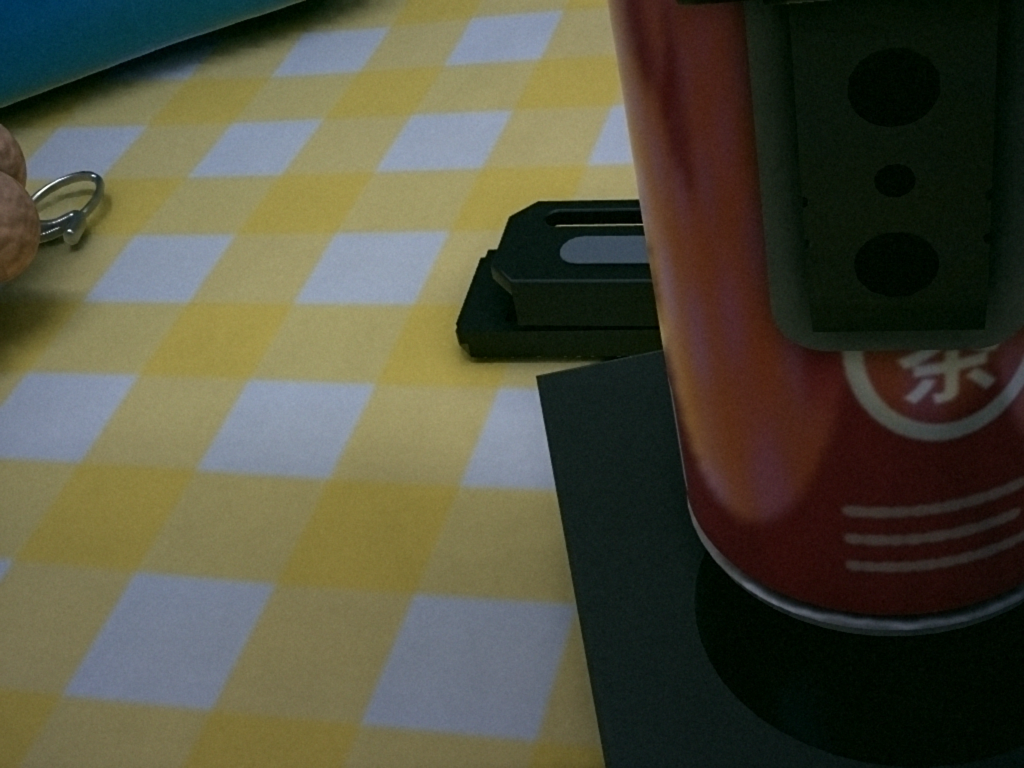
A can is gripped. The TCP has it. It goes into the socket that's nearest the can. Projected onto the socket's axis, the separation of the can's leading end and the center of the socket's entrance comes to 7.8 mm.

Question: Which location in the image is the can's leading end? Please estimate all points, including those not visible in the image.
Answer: [884, 485]

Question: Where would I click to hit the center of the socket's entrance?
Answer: [898, 592]

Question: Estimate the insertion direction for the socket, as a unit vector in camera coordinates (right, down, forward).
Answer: [0.18, 0.75, 0.63]

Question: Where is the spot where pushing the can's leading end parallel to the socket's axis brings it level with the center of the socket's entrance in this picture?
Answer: [885, 527]

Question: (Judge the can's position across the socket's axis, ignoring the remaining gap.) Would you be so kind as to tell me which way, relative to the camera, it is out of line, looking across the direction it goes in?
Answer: Away from the camera

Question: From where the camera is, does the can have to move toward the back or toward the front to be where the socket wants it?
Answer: front

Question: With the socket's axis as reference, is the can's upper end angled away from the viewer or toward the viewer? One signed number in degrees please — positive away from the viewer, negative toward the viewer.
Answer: 0

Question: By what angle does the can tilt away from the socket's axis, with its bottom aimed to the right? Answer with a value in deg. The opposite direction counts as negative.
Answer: 1
